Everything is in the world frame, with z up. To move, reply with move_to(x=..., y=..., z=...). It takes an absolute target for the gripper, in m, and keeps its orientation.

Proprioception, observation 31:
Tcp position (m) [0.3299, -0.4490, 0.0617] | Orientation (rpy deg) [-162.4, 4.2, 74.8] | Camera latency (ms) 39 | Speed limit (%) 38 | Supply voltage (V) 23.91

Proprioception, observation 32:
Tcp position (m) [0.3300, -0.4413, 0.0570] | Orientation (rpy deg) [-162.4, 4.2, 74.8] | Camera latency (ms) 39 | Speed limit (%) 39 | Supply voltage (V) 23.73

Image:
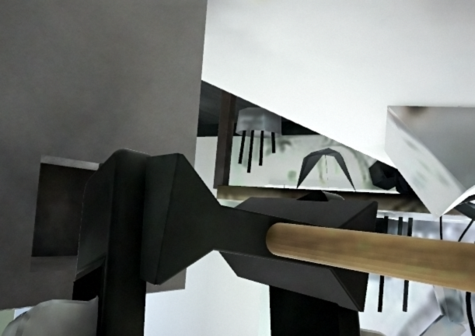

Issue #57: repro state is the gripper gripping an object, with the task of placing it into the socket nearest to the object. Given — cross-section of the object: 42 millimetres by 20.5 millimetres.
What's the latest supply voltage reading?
23.73 V

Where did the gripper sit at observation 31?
[0.3299, -0.4490, 0.0617]

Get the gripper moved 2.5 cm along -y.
move_to(x=0.3300, y=-0.4663, z=0.0570)
